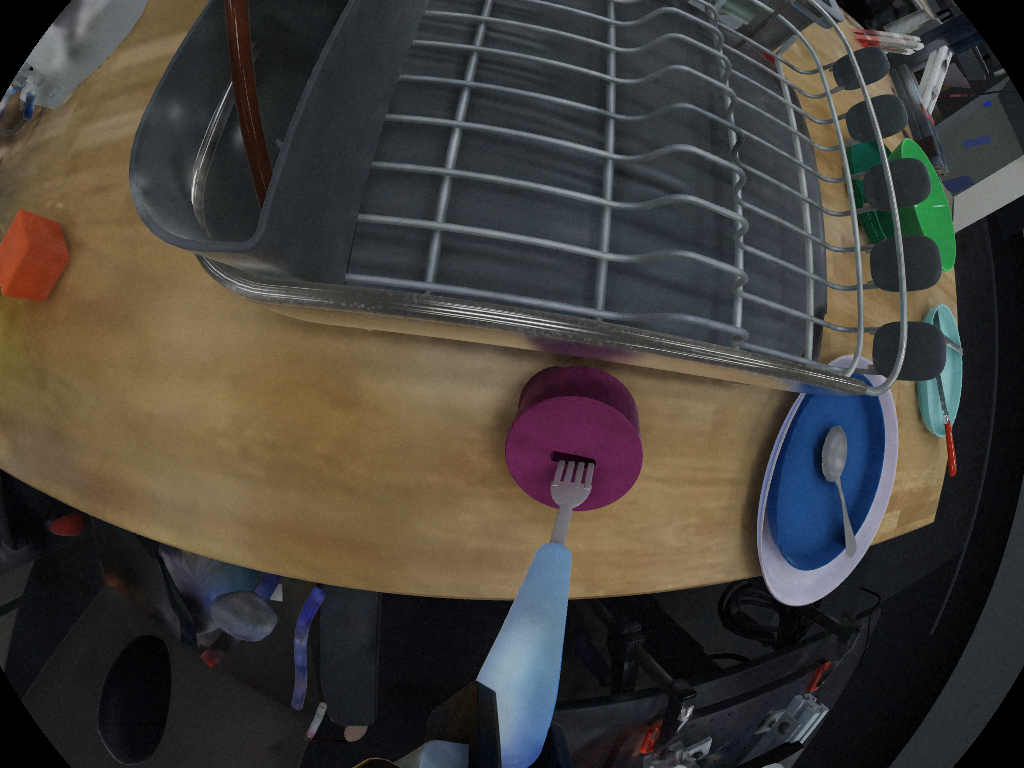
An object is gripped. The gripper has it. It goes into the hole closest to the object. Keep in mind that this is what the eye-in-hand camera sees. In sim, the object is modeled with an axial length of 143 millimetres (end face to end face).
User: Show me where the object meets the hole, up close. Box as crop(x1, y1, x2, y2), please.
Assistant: crop(470, 410, 640, 580)
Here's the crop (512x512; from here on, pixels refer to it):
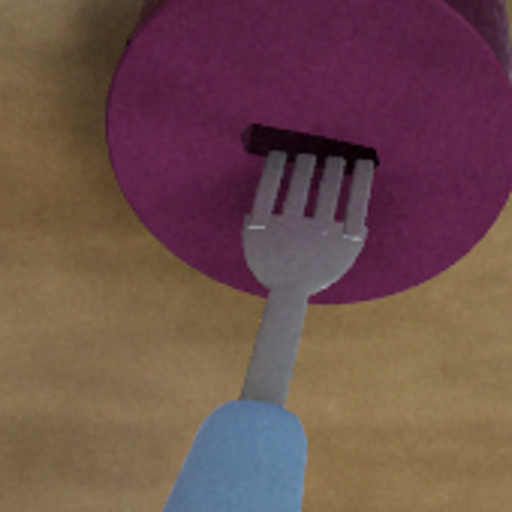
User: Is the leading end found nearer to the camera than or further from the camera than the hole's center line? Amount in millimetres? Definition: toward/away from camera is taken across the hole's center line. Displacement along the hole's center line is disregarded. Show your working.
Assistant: Leading end at (321, 157), hole at (309, 150)
Gap along the axis ≈ 0.8 mm
Pushed straight in, it lands at (321, 154)
Its miss has a component of 2.7 px further from the camera
Scale that way ≈ 5.01 px/mm
Offset = 2.7 / 5.01 = 0.5 mm
=> 0.5 mm further
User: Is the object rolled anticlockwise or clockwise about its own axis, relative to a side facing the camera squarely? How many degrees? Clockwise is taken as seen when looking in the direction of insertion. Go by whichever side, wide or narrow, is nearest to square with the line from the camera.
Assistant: 8 deg anticlockwise
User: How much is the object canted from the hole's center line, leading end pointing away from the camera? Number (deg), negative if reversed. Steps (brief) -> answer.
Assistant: Leading end at (321, 157)
50 mm back along its center line: (269, 384)
If it were straight, that would be at (287, 374)
The difference has a component of 13.9 px further from the camera
At about 5.26 px/mm, that's 13.9 / 5.26 = 2.6 mm
Its back end leans asin(2.6 / 50) = 3° that way, so its leading end points nearer to the camera
=> -3
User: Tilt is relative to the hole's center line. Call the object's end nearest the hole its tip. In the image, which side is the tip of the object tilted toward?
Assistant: Right
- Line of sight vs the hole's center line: 35 deg
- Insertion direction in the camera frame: [0.22, -0.40, 0.89]
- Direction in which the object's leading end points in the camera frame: [0.26, -0.44, 0.86]
